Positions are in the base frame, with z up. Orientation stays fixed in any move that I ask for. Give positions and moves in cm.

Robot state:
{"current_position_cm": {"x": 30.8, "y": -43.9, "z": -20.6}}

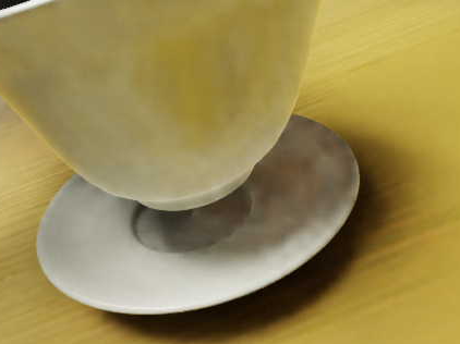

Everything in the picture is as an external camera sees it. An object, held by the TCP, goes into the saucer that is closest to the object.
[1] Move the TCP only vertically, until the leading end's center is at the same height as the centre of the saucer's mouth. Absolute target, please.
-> {"x": 30.8, "y": -43.9, "z": -20.9}
